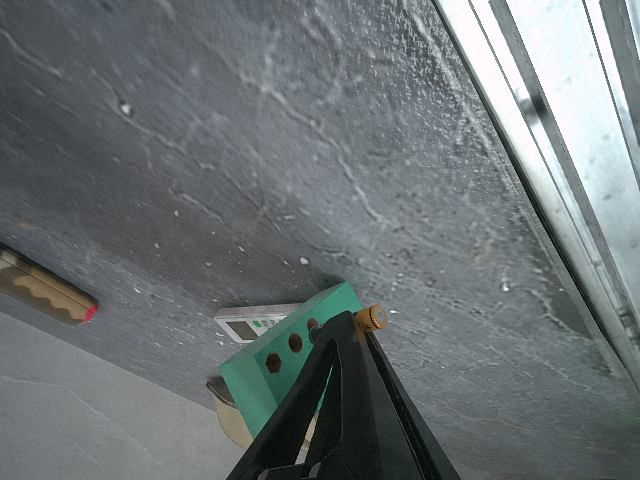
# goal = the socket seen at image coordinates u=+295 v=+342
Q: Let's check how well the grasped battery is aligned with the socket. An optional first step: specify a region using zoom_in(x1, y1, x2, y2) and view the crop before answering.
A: zoom_in(240, 290, 340, 390)
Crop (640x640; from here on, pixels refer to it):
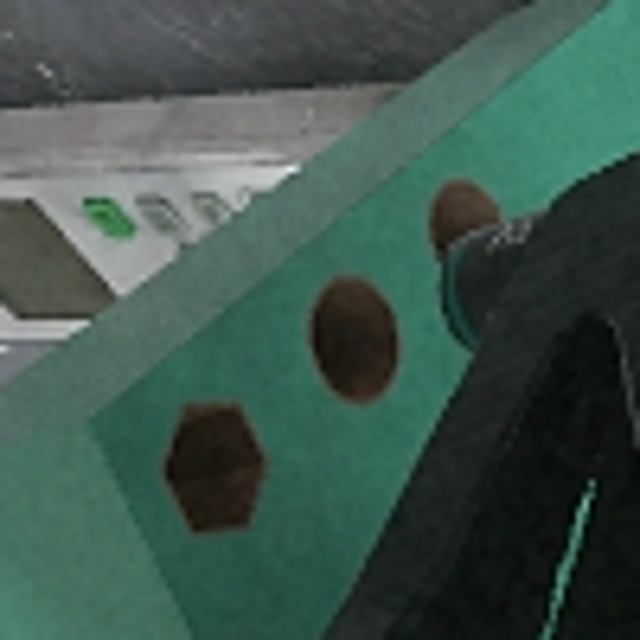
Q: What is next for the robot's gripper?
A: Tilt the grasped battery's back end 5° further from the camera, pivoting on its leading end. Move the grasped battery 7.1 mm further from the camera. Then guide it straight in.
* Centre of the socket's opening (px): [355, 338]
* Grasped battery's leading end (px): [479, 298]
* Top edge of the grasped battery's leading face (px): [462, 236]
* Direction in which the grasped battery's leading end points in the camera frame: [-0.67, 0.43, 0.61]
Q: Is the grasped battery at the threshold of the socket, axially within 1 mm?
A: No
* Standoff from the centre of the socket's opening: 22.8 mm
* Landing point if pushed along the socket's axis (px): [300, 352]
